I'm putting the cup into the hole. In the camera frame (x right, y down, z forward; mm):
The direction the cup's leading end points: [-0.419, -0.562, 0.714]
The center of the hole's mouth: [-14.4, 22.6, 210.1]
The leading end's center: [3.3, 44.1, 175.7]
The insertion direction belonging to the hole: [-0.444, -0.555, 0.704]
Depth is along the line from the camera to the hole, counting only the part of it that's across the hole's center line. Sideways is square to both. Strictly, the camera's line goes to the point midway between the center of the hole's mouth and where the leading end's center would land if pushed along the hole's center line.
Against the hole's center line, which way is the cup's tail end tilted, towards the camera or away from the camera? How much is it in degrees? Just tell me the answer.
Towards, 1°
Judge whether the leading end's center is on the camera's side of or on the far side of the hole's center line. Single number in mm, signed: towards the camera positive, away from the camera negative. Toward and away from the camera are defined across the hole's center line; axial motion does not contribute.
5
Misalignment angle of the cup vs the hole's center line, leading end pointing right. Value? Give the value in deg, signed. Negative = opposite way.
1
